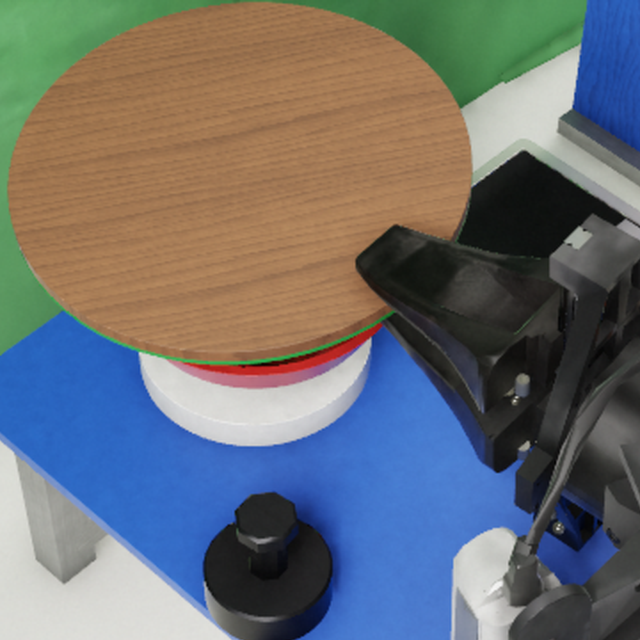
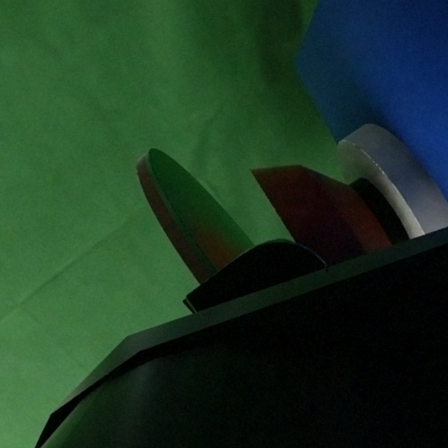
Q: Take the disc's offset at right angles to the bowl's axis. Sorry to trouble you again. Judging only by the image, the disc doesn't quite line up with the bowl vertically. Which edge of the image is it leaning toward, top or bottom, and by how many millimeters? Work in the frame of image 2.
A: Top, 9.9 mm
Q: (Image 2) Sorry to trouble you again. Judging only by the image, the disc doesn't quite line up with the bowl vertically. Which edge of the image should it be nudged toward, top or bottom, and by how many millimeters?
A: Bottom, 9.9 mm
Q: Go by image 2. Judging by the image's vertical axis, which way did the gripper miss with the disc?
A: Up
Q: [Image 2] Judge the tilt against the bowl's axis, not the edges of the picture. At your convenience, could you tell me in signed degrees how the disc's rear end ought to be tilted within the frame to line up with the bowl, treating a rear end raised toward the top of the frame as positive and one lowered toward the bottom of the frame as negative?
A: +5°
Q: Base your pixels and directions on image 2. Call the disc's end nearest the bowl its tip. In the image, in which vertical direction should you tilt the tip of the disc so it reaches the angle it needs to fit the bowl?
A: Down
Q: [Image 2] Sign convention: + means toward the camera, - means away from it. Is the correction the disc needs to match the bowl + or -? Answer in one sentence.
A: The correction is +.
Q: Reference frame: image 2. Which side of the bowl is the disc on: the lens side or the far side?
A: the far side
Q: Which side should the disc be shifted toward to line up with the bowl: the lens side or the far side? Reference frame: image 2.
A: the lens side
